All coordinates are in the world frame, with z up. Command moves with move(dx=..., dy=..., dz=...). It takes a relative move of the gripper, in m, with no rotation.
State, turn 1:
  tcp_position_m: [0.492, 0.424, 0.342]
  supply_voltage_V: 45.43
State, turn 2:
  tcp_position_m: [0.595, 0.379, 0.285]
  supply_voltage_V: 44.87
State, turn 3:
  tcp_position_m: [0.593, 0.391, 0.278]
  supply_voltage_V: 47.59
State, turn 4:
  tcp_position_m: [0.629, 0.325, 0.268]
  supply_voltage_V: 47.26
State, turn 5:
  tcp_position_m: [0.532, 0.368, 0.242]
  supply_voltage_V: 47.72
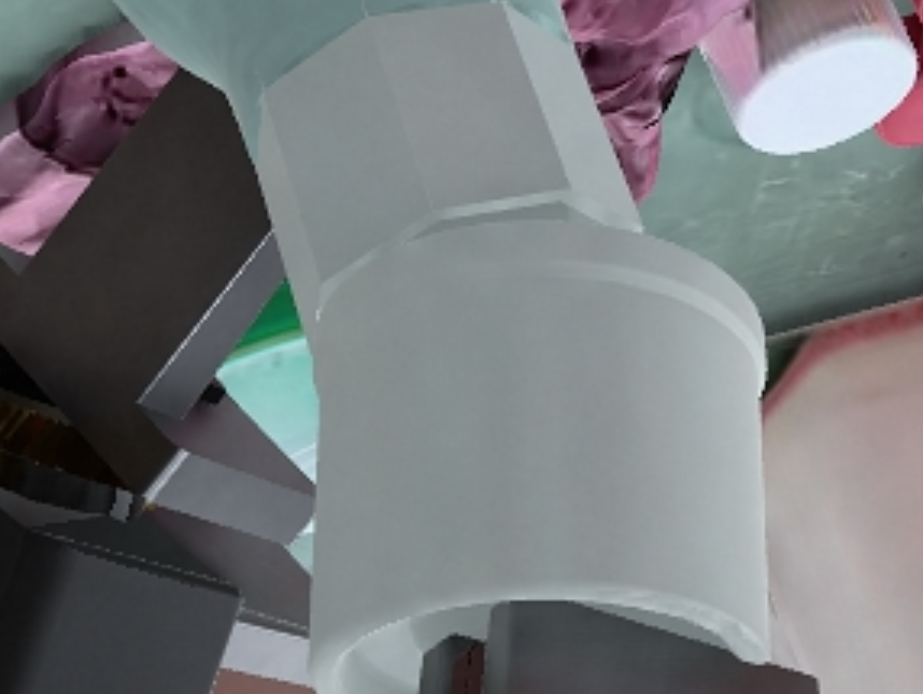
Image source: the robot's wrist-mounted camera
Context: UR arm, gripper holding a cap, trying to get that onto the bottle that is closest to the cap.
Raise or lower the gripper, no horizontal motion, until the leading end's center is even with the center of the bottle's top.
move(dx=0.000, dy=0.000, dz=-0.007)
